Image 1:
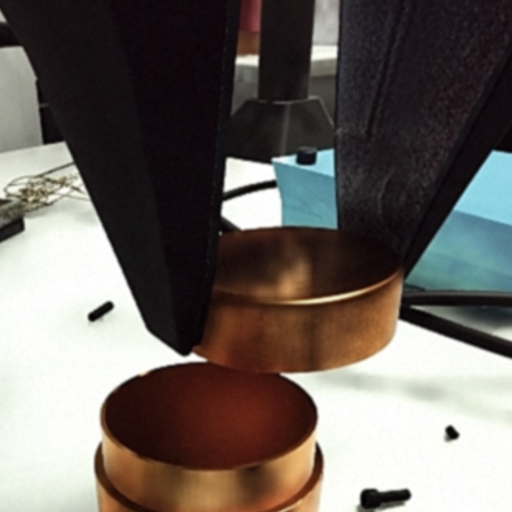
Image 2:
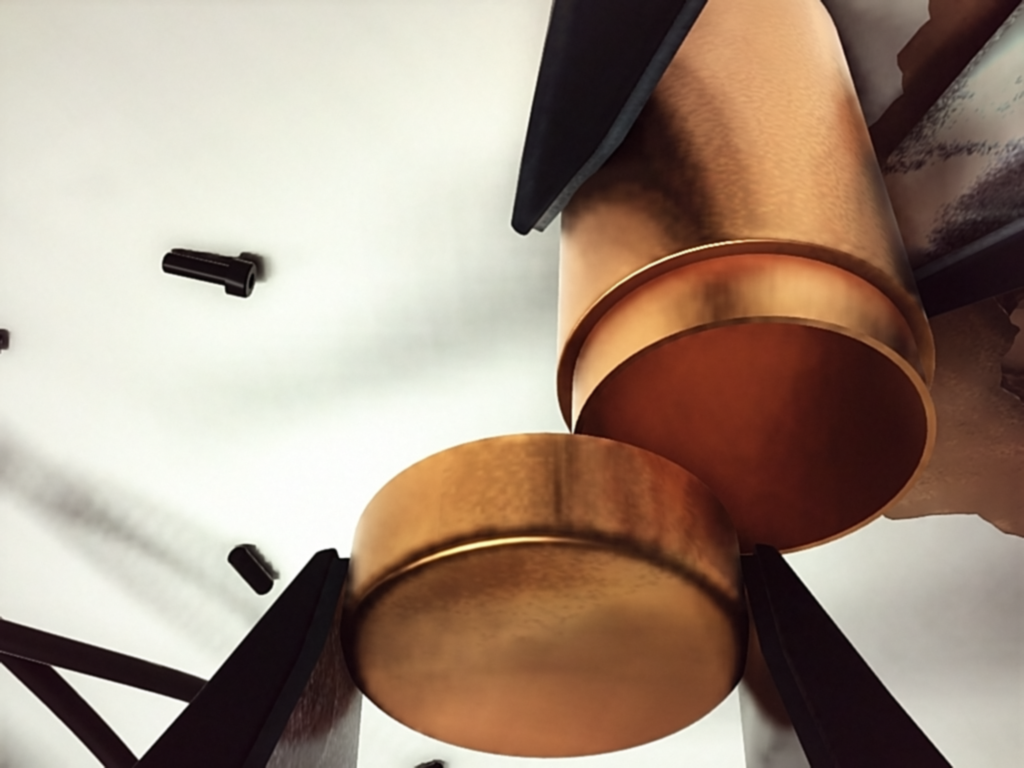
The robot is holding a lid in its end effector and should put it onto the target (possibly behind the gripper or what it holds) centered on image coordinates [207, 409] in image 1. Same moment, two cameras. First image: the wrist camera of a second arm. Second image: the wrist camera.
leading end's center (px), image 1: (282, 323)
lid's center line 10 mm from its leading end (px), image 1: (284, 259)
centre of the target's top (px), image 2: (750, 450)
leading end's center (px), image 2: (544, 560)
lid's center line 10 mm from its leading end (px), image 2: (544, 661)
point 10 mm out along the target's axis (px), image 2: (762, 544)
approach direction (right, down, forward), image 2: [0.05, -0.70, 0.71]
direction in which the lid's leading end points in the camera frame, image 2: [0.02, -0.70, 0.71]
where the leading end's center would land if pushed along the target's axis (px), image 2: (546, 506)
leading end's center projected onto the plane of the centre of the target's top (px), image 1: (280, 359)

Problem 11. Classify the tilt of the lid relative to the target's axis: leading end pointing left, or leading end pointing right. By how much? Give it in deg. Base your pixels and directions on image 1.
right, 1.3°

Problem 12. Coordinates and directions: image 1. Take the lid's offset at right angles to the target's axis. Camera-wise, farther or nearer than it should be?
Farther

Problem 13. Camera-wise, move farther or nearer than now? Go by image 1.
Nearer

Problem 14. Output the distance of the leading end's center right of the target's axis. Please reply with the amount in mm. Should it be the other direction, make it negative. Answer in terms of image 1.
+10.4

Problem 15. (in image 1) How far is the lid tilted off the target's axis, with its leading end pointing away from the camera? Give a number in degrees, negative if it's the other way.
+0.7
